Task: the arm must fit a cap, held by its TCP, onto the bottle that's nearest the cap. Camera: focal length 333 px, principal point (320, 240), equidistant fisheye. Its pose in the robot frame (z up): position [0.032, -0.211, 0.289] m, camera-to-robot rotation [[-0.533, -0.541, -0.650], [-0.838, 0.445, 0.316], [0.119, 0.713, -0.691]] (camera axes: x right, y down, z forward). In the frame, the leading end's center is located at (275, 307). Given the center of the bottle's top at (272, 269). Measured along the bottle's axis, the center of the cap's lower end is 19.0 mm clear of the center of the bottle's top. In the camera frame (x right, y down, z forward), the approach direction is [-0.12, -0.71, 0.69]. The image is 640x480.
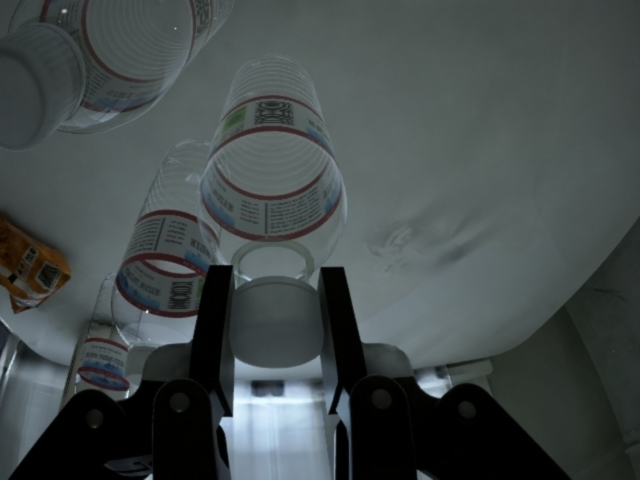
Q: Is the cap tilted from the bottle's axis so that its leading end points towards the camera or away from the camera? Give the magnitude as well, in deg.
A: 5 deg away
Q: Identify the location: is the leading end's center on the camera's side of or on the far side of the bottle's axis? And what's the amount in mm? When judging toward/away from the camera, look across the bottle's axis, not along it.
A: 5.1 mm to the camera's side
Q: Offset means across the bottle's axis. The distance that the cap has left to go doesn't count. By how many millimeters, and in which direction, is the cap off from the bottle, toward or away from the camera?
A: 5.1 mm toward the camera
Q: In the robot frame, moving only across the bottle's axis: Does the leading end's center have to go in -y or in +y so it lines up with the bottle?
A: +y
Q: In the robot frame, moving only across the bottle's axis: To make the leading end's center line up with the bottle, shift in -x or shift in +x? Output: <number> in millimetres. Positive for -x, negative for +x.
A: 3.8
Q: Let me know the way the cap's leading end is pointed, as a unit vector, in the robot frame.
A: [-0.08, 0.04, -1.00]
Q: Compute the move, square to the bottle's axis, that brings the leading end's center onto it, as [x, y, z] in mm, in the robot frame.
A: [-3.8, 3.5, 0.0]
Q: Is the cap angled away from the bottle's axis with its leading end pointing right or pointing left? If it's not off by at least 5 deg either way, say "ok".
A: ok
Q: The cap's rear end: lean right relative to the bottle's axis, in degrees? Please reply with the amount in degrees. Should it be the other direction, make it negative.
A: -1
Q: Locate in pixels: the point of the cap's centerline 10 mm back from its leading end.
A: (276, 334)
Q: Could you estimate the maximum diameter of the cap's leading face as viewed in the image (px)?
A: 93
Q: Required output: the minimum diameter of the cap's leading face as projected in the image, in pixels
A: 56
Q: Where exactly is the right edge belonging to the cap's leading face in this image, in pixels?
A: (321, 305)
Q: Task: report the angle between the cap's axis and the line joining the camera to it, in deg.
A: 52
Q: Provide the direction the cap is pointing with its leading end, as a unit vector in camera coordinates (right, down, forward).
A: [-0.11, -0.65, 0.75]
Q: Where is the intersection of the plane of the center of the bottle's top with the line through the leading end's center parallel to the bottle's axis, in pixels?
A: (273, 260)
